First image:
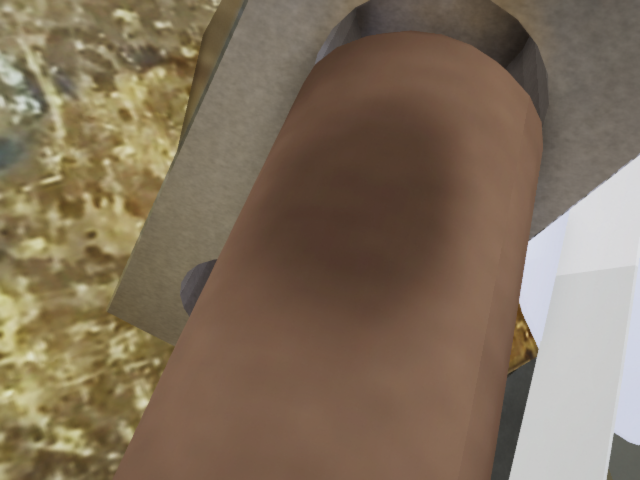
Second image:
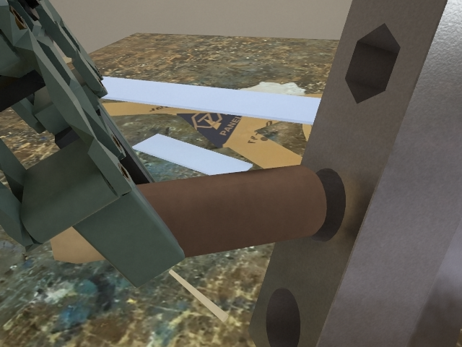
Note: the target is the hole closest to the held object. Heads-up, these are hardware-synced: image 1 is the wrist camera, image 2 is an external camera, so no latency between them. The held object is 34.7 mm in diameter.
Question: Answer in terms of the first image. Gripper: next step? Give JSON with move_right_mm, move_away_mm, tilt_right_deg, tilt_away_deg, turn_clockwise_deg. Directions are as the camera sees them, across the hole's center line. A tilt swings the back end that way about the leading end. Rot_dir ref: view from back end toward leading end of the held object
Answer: {"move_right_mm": 0.2, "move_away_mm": 2.0, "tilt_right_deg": 4, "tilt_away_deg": -14, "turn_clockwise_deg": 0}
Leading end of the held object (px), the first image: [419, 118]
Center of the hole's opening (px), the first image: [423, 105]
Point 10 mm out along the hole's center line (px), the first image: [416, 140]
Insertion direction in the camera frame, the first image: [0.23, -0.67, 0.71]
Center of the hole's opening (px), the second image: [322, 205]
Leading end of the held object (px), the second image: [310, 199]
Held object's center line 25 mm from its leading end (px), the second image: [263, 206]
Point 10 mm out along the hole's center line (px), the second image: [305, 202]
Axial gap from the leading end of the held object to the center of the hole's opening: 0.7 cm
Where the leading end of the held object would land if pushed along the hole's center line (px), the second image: [322, 201]
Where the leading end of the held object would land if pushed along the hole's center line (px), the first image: [424, 94]

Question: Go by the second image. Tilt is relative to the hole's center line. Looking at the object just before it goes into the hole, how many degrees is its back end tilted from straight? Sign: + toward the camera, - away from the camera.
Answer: -3°

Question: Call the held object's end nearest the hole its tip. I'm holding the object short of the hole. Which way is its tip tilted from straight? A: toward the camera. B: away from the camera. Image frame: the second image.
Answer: A
